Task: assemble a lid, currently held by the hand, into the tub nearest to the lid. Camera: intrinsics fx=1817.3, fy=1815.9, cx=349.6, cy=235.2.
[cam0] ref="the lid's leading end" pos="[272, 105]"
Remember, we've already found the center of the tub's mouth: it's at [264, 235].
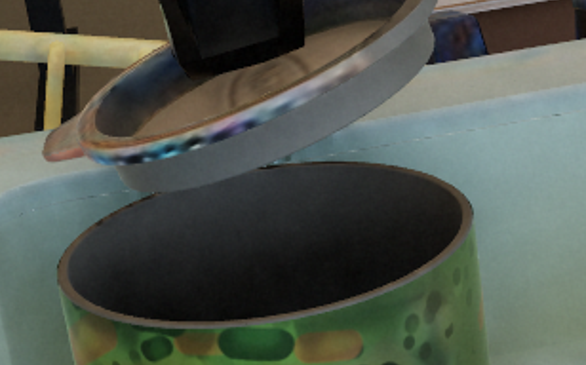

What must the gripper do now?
Swing the lid's rear end 15° to the right, pivoting on its bottom. Shift the lid 4.4 mm to the left and 26.5 mm nearer to the camera. Then push it straight in.
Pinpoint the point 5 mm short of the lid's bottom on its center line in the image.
[259, 78]
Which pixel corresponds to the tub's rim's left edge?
[66, 266]
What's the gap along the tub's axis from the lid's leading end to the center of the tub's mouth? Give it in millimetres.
11.4 mm
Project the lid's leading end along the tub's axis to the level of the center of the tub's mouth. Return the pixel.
[283, 172]
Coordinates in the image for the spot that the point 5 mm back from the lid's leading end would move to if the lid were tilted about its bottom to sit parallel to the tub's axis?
[267, 76]
